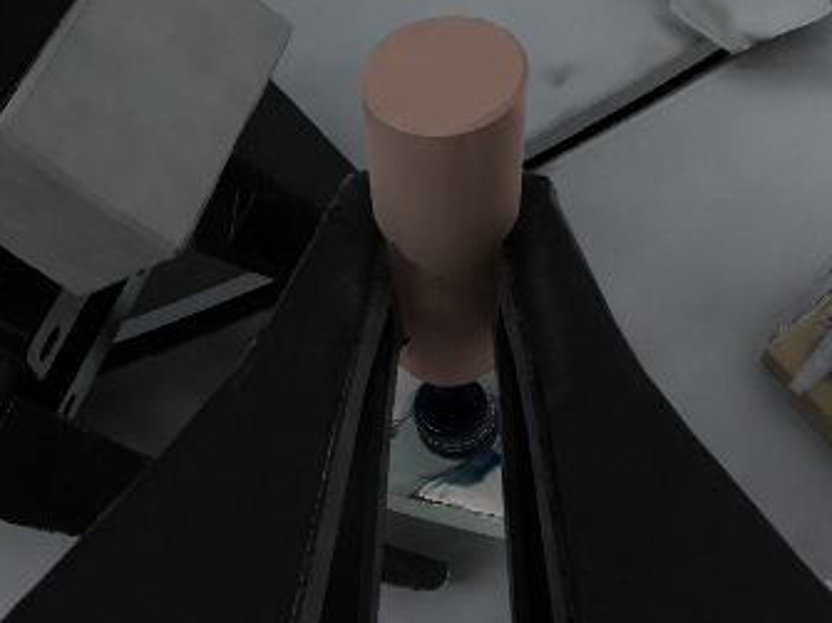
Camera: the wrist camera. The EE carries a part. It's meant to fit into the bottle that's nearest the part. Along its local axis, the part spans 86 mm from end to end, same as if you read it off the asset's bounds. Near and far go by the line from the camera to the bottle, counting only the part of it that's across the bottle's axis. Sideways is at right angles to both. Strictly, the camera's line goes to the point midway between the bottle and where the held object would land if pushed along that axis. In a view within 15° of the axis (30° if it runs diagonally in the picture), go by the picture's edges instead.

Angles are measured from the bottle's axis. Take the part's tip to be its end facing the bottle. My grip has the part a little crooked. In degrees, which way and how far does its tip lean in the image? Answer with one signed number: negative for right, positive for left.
6°
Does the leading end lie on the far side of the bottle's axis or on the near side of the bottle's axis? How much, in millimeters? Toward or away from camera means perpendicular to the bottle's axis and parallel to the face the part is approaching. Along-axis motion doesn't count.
far side, 2 mm
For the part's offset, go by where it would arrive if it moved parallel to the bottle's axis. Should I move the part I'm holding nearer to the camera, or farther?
I should move it nearer.
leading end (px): [449, 386]
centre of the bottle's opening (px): [449, 403]
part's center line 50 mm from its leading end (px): [446, 254]
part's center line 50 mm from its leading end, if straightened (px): [395, 257]
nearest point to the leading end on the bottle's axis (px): [447, 399]
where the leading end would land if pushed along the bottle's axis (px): [451, 391]
